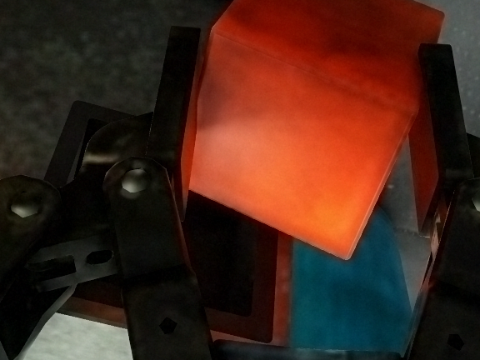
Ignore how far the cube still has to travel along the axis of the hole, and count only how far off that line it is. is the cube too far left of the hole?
no

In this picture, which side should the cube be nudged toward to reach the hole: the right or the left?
It should be nudged toward the left.

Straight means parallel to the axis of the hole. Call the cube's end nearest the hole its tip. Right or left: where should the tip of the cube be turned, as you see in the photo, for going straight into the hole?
left

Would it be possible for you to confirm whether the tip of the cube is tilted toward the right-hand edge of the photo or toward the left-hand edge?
It is tilted toward the right-hand edge.

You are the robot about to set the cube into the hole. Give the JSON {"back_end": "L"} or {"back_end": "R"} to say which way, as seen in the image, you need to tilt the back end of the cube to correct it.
{"back_end": "R"}

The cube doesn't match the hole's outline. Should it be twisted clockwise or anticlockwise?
anticlockwise

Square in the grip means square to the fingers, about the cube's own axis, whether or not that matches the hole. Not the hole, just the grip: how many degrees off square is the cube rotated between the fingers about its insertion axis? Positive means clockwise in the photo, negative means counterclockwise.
17°

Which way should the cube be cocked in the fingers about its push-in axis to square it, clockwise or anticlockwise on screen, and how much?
anticlockwise, 17°

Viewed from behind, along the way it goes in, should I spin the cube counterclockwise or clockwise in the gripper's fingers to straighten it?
counterclockwise

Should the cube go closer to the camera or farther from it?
Closer

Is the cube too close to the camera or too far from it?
Too far

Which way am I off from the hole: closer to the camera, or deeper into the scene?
Deeper into the scene.
